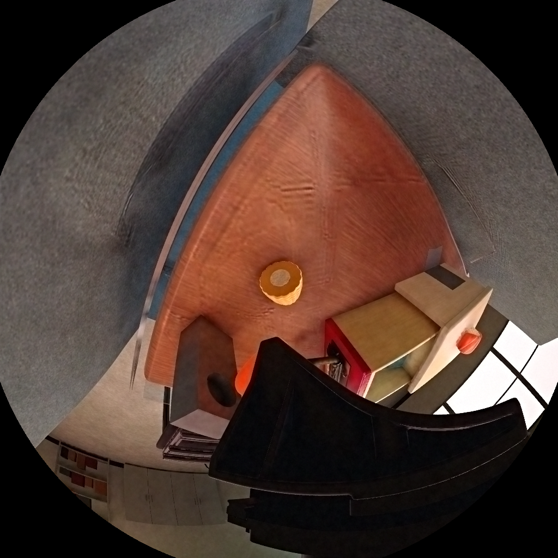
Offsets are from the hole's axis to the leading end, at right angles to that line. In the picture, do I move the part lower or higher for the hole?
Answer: Move it higher in the picture.
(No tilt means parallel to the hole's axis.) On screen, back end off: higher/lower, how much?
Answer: Lower, 3°
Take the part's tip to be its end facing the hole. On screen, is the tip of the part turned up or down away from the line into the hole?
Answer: up
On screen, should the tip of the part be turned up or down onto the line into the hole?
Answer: down
